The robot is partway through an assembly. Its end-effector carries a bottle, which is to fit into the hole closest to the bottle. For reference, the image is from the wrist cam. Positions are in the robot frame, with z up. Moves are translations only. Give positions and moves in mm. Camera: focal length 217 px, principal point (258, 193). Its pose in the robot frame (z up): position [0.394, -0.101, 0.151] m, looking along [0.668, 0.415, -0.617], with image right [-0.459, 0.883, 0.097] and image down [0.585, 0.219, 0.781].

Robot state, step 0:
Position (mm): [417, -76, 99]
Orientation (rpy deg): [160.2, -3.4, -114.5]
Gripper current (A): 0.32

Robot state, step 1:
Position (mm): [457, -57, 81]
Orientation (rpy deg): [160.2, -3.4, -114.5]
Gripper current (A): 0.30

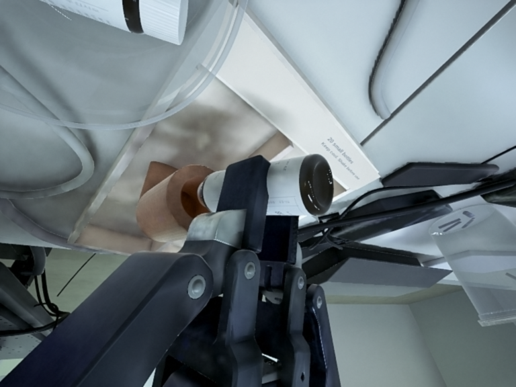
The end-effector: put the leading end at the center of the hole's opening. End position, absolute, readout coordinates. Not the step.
[469, -57, 76]
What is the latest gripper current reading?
0.30 A
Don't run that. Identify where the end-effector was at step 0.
[417, -76, 99]
